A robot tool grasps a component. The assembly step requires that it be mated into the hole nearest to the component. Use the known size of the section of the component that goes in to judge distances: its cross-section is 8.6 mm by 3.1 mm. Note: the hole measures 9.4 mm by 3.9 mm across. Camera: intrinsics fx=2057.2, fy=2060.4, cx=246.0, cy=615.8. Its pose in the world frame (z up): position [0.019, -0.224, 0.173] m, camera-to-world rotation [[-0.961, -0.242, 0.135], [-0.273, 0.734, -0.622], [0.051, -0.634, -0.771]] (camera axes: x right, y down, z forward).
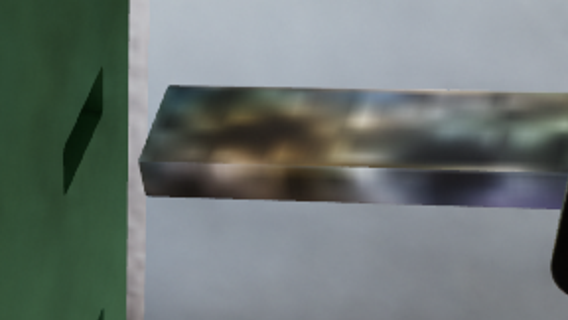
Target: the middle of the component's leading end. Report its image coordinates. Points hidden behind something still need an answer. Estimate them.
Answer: (156, 140)
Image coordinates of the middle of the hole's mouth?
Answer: (83, 130)
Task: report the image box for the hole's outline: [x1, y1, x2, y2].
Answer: [63, 63, 102, 198]
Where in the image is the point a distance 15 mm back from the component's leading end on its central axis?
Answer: (373, 146)
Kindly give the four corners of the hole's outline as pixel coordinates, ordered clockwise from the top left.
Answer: (102, 63), (102, 112), (64, 198), (63, 149)
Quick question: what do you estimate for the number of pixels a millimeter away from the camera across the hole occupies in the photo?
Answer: 3.4
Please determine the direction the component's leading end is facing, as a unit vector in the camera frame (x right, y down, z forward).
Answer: [-0.97, -0.08, 0.25]
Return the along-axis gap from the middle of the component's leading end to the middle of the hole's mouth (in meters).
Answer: 0.0038
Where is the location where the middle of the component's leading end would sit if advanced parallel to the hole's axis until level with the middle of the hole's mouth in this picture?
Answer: (102, 130)
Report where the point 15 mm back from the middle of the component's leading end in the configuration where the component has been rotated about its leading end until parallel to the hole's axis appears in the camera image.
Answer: (372, 180)
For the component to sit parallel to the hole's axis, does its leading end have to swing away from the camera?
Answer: No
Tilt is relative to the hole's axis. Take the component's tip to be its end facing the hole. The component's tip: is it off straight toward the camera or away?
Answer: Away, by 7°.
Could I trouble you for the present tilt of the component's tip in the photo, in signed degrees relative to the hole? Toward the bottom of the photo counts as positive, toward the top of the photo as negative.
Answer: +8°
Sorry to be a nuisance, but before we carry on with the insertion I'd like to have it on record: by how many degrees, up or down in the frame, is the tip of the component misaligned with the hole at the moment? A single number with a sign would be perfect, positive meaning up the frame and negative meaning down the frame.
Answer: -8°
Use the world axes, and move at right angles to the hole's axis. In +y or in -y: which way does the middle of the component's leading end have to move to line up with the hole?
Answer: +y
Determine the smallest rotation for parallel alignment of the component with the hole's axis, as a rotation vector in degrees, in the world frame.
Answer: [1, -11, 0]
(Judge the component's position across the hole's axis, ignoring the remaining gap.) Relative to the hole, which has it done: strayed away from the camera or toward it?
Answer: away
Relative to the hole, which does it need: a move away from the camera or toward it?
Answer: toward
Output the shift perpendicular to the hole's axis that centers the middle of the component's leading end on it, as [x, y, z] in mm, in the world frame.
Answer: [-0.2, 4.6, 3.4]
